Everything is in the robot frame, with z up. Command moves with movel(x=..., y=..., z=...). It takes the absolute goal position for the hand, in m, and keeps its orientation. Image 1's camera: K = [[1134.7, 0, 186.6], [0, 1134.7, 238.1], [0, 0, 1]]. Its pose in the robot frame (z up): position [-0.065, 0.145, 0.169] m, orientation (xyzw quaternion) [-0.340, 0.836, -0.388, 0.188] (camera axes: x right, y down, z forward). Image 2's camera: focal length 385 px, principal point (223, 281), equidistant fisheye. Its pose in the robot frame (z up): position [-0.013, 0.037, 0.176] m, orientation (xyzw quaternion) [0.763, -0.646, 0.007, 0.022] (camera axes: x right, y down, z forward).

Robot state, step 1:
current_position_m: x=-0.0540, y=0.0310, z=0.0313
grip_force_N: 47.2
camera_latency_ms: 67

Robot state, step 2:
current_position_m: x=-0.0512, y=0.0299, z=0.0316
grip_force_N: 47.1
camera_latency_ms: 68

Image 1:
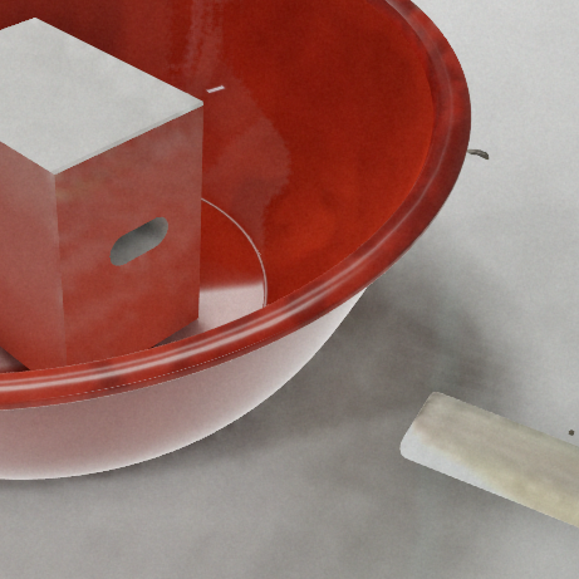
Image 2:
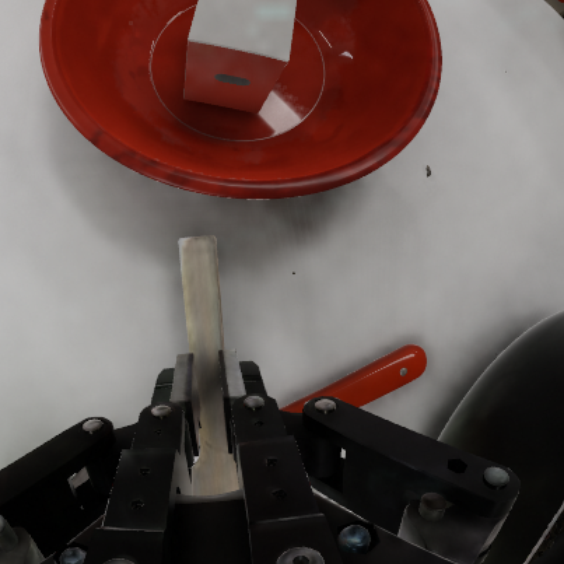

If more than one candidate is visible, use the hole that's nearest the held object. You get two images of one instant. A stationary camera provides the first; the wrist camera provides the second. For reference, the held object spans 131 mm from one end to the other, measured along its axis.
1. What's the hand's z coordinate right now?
0.0316

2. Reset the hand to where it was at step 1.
movel(x=-0.0540, y=0.0310, z=0.0313)
